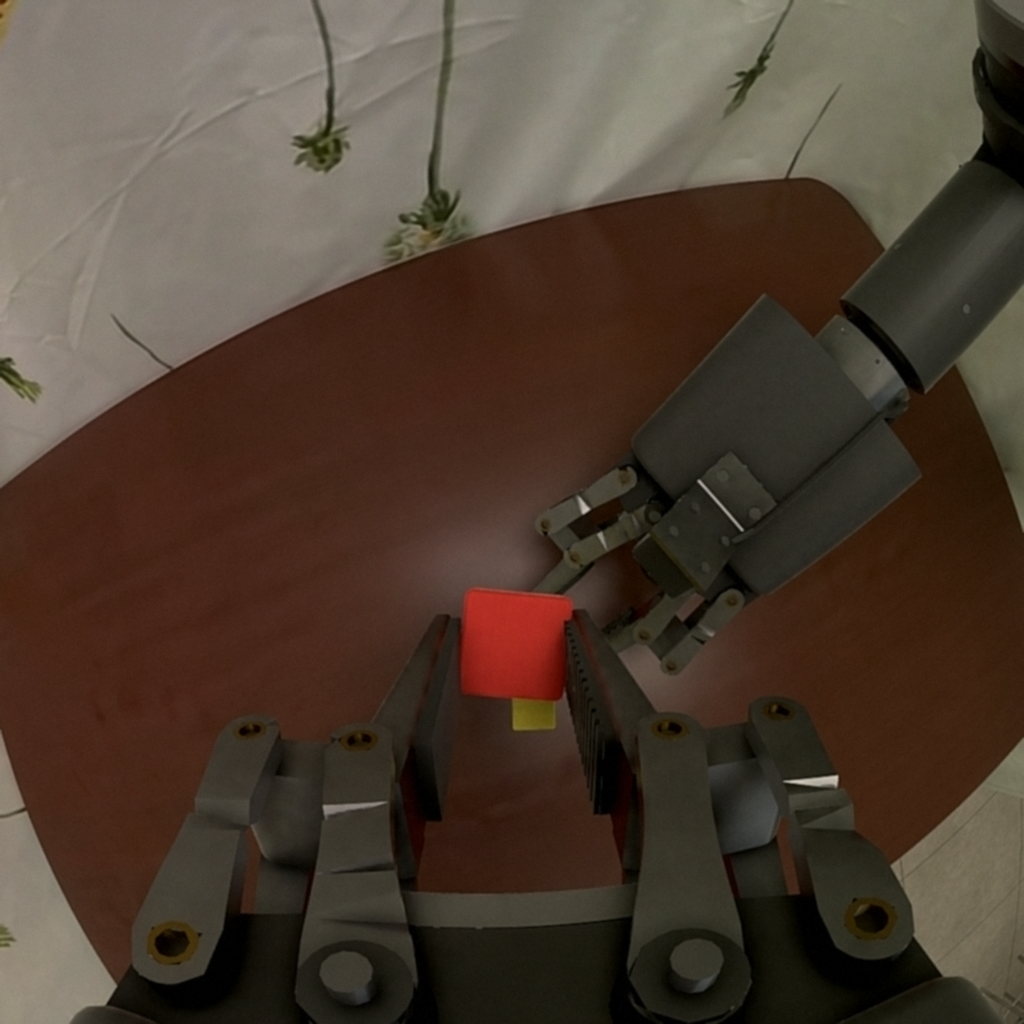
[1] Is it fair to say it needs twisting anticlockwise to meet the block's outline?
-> Yes

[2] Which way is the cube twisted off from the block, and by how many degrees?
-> Clockwise, 7°

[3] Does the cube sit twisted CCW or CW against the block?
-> It sits twisted 7° CW.

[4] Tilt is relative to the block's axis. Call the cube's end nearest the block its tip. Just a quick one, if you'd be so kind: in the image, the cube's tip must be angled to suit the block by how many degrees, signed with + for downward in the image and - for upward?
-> +3°

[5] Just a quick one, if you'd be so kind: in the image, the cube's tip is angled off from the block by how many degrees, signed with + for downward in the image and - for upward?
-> -3°

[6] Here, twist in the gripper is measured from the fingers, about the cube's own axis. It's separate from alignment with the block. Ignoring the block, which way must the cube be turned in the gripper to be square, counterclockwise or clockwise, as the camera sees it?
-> It must be turned counterclockwise in the gripper.

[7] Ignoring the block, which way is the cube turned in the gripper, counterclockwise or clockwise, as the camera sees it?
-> It's turned clockwise in the gripper.

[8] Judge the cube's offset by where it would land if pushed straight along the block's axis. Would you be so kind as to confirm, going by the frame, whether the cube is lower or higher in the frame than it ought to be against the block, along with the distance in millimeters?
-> Higher, 14.9 mm

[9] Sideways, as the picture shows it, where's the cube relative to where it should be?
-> Too far left

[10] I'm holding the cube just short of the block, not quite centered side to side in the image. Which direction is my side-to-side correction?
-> Rightward.
